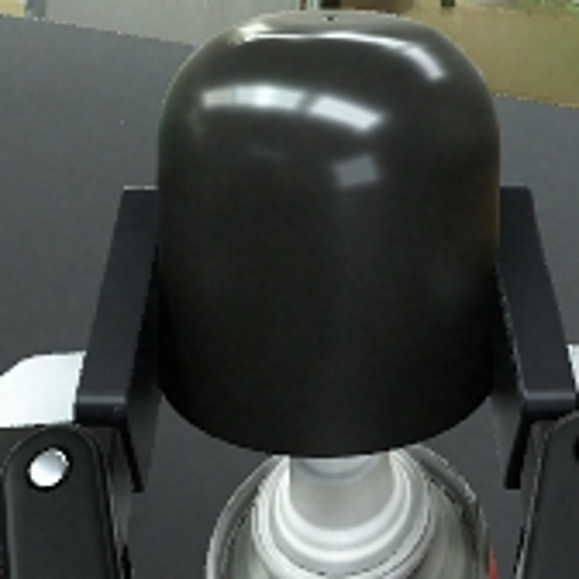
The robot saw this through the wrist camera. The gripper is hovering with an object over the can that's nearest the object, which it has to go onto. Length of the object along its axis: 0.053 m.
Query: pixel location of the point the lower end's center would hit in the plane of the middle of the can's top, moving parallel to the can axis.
(340, 463)
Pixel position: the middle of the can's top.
(336, 440)
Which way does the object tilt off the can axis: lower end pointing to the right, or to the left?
Left
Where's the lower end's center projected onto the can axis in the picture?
(325, 332)
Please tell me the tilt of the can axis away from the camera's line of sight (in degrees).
44°
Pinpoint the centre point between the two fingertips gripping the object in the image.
(329, 214)
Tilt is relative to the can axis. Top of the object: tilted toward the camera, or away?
Away
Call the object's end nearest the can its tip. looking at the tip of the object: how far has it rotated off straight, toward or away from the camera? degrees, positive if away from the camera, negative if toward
-13°
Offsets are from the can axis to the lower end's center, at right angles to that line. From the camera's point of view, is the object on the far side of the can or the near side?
The near side
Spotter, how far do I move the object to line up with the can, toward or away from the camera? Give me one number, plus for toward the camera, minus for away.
-4.7 mm
